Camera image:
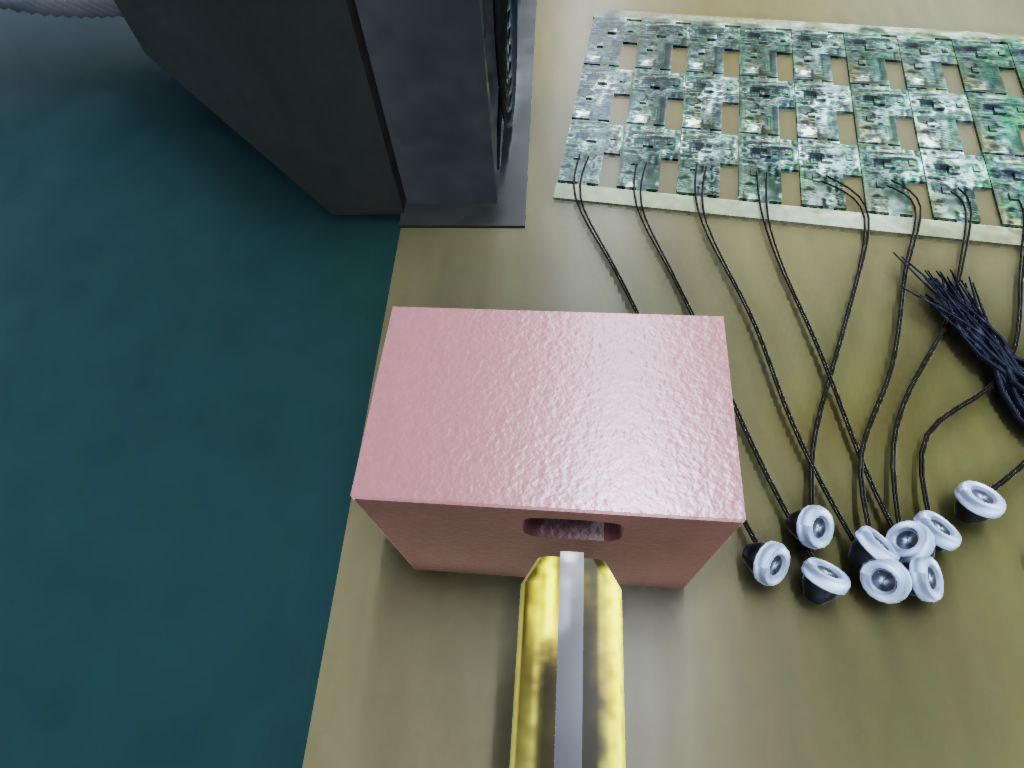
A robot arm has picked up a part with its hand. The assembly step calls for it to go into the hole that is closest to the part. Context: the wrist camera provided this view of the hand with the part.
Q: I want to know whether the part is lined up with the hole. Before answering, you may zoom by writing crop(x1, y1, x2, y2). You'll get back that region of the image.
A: crop(380, 320, 820, 760)
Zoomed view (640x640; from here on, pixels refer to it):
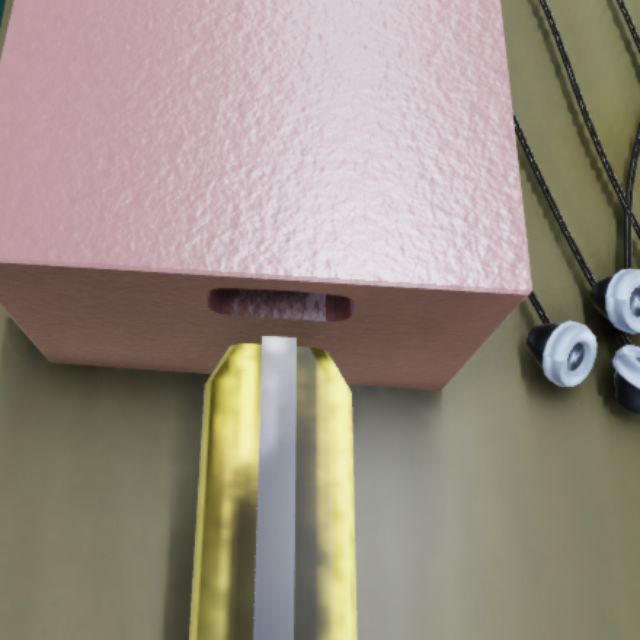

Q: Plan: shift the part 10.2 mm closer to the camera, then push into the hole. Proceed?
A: Not yet. That move goes the wrong way. Move the part 10.2 mm farther from the camera. Then push it straight in.
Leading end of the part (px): (278, 348)
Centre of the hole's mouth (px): (279, 305)
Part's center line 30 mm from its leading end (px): (272, 607)
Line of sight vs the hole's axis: 74 degrees
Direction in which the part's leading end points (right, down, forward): [0.07, -0.86, 0.51]
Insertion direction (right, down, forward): [0.08, -0.87, 0.49]
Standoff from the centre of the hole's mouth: 9.0 mm
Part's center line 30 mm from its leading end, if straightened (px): (269, 607)
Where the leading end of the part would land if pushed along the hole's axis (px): (280, 283)
